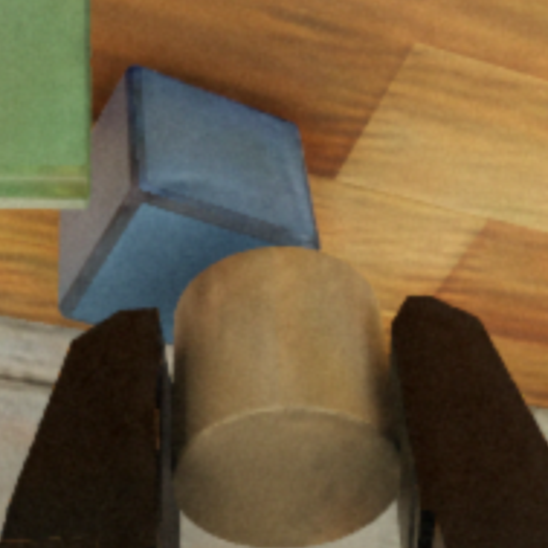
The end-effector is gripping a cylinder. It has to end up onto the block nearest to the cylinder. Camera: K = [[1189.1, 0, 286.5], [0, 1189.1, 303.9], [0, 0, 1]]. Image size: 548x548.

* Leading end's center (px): (277, 320)

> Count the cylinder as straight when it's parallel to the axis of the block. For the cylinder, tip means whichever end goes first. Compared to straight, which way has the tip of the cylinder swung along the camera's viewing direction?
Away from the camera

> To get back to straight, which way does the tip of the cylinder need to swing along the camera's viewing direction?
Toward the camera
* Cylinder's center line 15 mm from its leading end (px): (282, 401)
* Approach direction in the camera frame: [-0.12, -0.75, 0.65]
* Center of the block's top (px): (188, 285)
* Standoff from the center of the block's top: 10 mm
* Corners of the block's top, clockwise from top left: (133, 190), (324, 248), (234, 364), (56, 320)
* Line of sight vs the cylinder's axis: 45°

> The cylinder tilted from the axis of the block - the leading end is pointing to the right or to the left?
Right
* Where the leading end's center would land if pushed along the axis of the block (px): (270, 269)
